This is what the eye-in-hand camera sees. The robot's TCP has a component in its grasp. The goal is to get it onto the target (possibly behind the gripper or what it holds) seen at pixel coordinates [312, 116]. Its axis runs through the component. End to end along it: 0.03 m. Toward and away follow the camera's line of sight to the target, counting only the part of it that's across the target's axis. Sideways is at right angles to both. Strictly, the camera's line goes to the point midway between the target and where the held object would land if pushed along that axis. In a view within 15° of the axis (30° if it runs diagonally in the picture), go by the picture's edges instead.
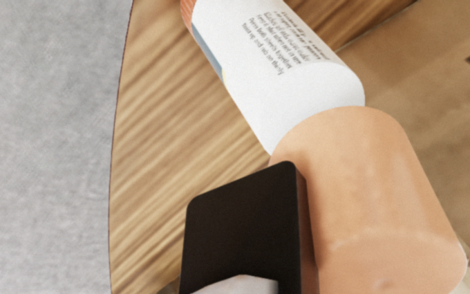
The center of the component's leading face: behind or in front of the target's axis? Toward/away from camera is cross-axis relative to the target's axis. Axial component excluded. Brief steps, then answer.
Leading end at (337, 164), target at (312, 116)
Gap along the axis ≈ 26.9 mm
Pushed straight on, it lands at (287, 98)
Its miss has a component of 30.1 px toward the viewer
Scale that way ≈ 3.52 px/mm
Offset = 30.1 / 3.52 = 8.6 mm
=> In front

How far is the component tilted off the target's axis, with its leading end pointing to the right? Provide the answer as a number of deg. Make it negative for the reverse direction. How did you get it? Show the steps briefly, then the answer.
Leading end at (337, 164)
20 mm back along its center line: (366, 240)
If it were straight, that would be at (387, 229)
The difference has a component of 23.6 px to the left
At about 5.94 px/mm, that's 23.6 / 5.94 = 4.0 mm
Its rear end leans asin(4.0 / 20) = 12° that way, so its leading end points to the right
=> 12
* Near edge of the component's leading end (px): (302, 119)
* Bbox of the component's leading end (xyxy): [267, 104, 408, 215]
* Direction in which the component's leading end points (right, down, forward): [-0.17, -0.71, 0.68]
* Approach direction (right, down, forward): [-0.34, -0.61, 0.72]
